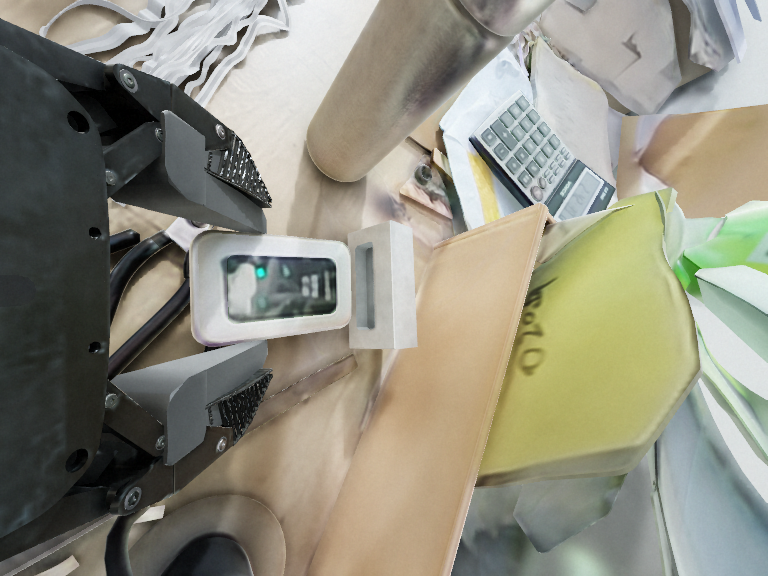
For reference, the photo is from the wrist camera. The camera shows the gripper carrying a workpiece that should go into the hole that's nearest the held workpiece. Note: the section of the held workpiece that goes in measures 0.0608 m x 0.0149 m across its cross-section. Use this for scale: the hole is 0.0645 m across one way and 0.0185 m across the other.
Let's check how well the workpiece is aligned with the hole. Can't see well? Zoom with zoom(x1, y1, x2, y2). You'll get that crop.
zoom(130, 160, 460, 490)
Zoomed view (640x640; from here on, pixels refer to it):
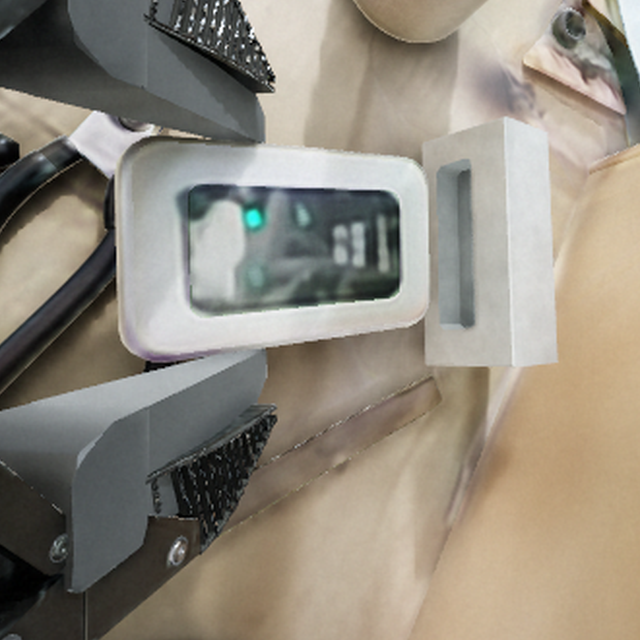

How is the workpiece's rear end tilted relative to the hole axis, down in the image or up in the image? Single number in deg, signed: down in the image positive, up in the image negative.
7

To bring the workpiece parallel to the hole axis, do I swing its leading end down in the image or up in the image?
down

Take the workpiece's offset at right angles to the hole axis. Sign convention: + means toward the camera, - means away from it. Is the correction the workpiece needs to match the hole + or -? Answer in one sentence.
The correction is +.

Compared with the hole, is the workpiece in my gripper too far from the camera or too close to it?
It's too far from the camera.

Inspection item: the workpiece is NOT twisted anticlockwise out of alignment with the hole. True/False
True

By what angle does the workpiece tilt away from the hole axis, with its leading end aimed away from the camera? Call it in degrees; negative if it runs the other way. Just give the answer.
-8

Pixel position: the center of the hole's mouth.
x=455, y=244

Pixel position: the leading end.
x=420, y=241

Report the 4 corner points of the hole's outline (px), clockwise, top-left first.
x=436, y=166, x=470, y=157, x=475, y=329, x=439, y=330

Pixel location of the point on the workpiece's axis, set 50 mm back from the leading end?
x=291, y=244

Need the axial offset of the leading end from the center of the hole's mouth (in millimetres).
11 mm

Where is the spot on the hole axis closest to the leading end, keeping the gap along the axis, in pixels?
x=435, y=241

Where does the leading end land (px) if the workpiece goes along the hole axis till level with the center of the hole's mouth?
x=440, y=243

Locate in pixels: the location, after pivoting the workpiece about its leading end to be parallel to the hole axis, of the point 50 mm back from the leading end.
x=302, y=227

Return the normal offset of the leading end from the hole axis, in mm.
8 mm
